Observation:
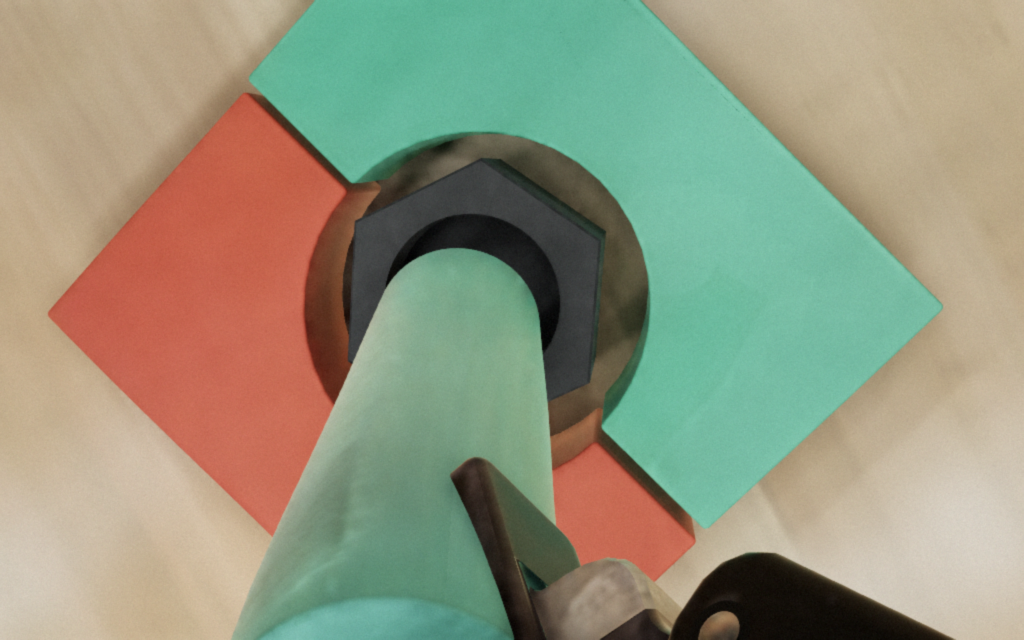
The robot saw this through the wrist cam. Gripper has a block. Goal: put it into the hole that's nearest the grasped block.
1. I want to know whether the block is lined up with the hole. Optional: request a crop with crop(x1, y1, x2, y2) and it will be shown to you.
crop(190, 120, 680, 610)
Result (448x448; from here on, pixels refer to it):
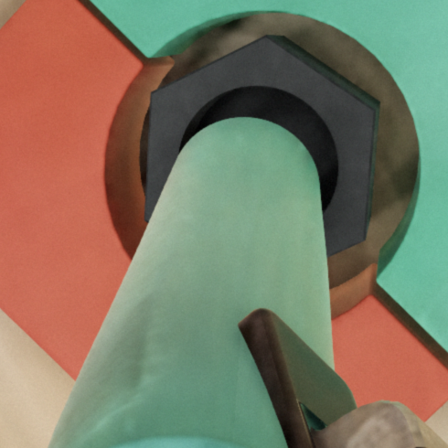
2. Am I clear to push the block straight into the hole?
Not yet. Swing the block's tail end 6° to the left and 8° toward the top of the picture, pivoting on its leading end. Shift the block 2.1 mm to the right and 4.7 mm toward the top of the picture. Then push it straight in.
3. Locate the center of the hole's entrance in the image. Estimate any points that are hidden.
(257, 166)
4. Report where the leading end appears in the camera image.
(245, 188)
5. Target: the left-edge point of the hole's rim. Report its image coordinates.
(177, 165)
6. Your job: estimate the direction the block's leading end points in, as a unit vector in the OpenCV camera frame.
[0.00, -0.28, 0.96]
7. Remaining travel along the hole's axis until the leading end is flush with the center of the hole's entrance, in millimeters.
Hard to tell when looking along the axis: about 2 to 30 mm. A side view would help.
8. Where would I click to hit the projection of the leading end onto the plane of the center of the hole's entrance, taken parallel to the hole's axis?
(249, 184)
